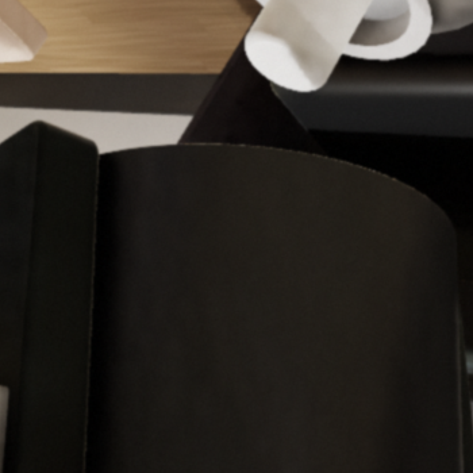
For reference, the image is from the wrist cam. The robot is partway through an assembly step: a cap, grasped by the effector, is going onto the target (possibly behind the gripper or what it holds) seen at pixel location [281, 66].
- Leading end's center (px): (234, 236)
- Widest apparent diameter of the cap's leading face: 439 px
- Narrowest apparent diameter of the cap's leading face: 161 px
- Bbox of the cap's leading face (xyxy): [17, 140, 456, 305]
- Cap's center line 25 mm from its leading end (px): (219, 453)
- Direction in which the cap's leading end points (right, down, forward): [0.08, -0.88, 0.48]
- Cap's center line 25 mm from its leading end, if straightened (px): (127, 425)
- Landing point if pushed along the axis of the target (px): (324, 78)

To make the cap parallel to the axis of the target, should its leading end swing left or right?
Right

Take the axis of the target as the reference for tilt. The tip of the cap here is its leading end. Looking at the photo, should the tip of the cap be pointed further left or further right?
It should be pointed further right.

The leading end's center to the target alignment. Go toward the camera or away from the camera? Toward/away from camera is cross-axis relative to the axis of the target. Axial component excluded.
Away
